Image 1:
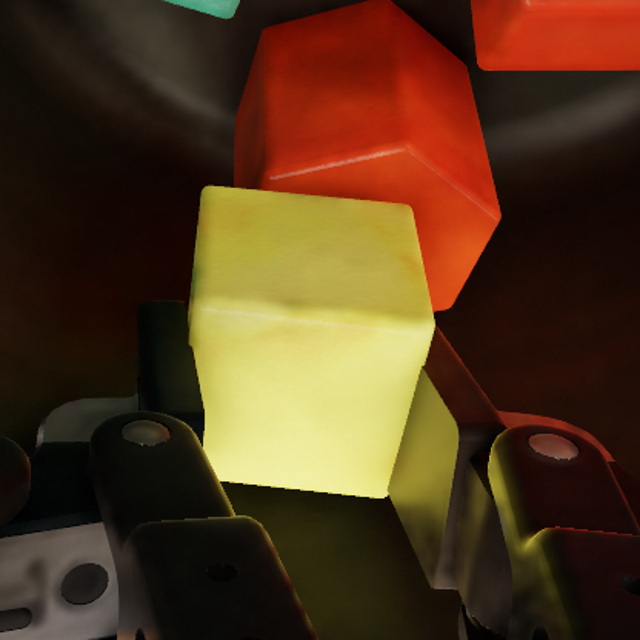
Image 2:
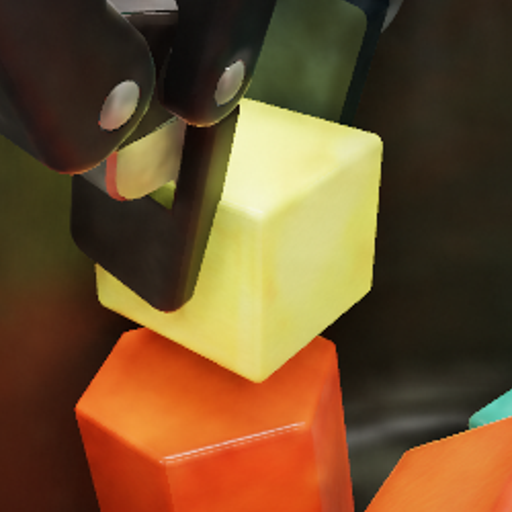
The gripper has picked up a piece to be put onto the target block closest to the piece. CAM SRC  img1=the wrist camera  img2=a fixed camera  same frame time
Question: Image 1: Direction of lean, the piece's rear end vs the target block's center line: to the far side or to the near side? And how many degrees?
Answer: near side, 9°
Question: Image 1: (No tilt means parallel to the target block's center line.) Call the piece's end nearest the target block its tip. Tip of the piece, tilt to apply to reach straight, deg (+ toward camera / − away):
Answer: 9°
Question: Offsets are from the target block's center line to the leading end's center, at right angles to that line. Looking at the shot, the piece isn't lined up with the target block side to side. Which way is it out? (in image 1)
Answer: Left
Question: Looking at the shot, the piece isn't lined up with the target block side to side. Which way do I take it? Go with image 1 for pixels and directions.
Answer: Right
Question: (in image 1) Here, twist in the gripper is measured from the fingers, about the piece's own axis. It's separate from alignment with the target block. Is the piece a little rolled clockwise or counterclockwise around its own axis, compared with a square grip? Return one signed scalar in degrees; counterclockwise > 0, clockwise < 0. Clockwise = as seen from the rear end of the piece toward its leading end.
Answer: 0
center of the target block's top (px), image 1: (362, 246)
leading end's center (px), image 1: (291, 280)
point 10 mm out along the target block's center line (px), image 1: (367, 293)
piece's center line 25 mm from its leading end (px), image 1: (295, 392)
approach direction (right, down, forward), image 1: [0.09, -0.69, 0.71]
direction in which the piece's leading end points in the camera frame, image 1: [0.10, -0.58, 0.81]
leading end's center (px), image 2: (234, 299)
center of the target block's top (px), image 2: (205, 372)
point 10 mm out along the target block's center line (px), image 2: (195, 317)
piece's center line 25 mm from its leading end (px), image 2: (233, 160)
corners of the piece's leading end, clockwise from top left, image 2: (95, 305), (213, 229), (373, 293), (260, 389)
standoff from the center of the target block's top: 6.8 mm
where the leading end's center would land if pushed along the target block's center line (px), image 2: (239, 334)
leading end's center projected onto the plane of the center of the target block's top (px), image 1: (290, 249)
